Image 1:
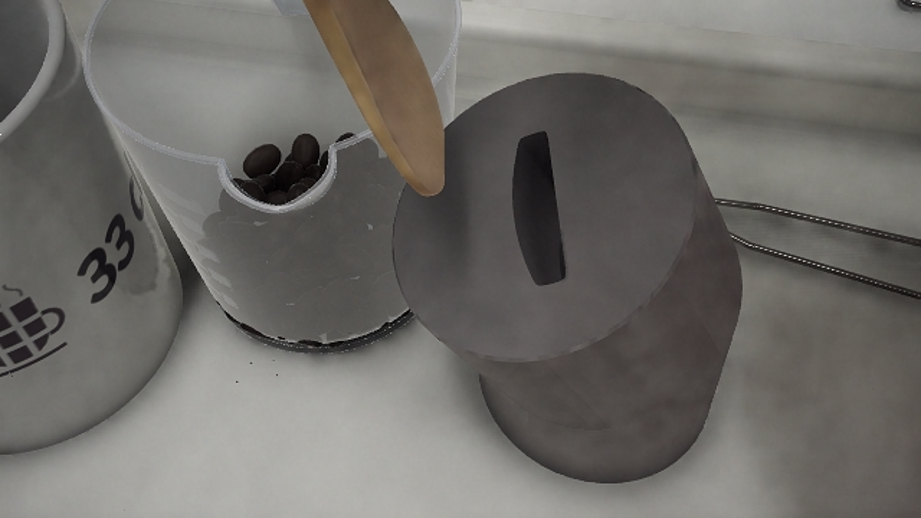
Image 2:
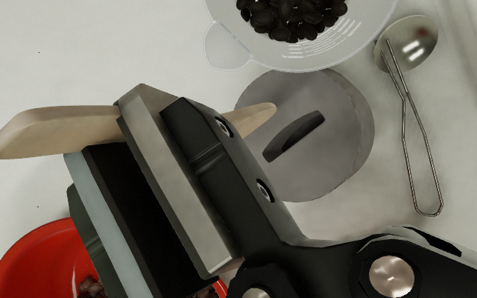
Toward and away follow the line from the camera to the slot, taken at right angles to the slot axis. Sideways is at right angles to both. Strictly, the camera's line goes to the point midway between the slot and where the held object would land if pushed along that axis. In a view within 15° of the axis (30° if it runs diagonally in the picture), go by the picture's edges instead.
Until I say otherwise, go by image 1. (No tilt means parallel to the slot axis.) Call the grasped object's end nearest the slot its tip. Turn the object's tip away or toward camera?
away
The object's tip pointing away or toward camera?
toward
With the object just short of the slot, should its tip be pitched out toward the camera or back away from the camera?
Back away from the camera
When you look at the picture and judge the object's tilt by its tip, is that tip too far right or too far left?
The tip is too far left.
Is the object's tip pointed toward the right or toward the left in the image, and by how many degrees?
Toward the left, 5°
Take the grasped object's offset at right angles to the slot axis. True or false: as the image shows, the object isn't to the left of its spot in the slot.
False
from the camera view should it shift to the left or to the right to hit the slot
to the right
